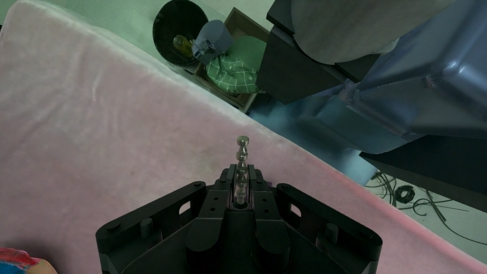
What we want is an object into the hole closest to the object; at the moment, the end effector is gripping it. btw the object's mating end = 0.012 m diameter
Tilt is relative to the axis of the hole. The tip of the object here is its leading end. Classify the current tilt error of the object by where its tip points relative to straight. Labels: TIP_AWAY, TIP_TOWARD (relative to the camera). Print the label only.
TIP_AWAY
